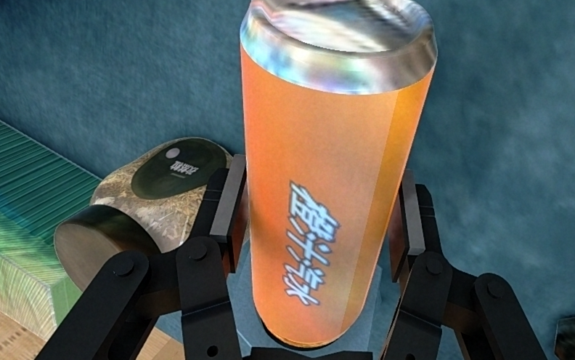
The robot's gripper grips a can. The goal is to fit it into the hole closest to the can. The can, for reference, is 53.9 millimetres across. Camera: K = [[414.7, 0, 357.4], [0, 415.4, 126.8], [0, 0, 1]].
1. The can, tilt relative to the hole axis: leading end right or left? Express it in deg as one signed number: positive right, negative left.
-2
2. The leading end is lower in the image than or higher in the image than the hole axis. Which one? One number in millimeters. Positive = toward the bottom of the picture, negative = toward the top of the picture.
3.7
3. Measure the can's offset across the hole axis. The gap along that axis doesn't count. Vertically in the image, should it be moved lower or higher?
Higher
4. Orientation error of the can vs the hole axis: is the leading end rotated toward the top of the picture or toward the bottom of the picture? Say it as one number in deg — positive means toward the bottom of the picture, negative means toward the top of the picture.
18
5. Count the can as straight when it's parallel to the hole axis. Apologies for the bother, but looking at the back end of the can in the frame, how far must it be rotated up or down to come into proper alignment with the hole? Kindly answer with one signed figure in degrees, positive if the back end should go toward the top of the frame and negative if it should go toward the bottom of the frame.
-18°
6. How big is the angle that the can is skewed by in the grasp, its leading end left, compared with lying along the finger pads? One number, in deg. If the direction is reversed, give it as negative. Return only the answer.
0
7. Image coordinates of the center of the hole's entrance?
(307, 291)
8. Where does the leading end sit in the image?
(309, 294)
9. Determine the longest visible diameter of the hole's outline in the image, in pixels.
113 px
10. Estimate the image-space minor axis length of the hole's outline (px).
105 px
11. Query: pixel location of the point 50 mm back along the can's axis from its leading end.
(316, 234)
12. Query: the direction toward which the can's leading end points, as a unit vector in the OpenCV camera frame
[-0.14, 0.76, 0.64]
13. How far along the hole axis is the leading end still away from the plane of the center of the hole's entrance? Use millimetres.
Hard to tell from nearly end-on: roughly 8 to 32 mm. A side view would help.
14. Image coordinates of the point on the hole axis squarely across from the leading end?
(308, 286)
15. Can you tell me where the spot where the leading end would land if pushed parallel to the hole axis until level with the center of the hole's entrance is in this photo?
(309, 299)
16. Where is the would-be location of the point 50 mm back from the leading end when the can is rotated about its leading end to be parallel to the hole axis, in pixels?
(311, 271)
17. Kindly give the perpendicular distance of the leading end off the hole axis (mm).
3.9 mm
